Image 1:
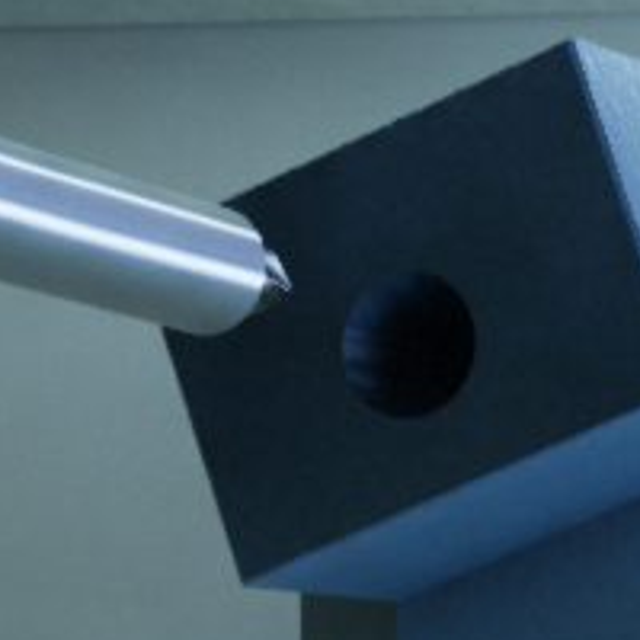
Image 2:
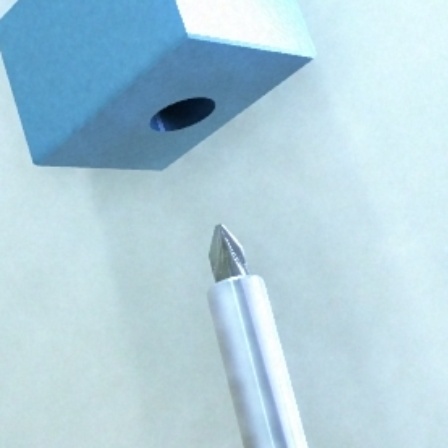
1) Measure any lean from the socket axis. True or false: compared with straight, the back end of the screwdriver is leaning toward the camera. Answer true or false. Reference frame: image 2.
true
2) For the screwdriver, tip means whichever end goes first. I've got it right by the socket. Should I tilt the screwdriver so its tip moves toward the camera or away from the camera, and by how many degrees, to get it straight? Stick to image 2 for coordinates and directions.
Tip toward the camera, 2°
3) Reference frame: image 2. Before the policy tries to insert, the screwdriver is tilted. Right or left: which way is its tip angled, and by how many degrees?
Right, 4 degrees
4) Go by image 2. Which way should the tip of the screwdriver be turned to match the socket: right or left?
Left
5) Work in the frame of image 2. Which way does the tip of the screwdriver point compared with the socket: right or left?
Right
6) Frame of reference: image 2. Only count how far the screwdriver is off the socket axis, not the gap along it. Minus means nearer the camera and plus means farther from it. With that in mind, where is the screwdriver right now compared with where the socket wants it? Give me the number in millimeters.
-2.1 mm
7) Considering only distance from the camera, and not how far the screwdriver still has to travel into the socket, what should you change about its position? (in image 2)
Move it farther from the camera
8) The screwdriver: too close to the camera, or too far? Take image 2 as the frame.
Too close
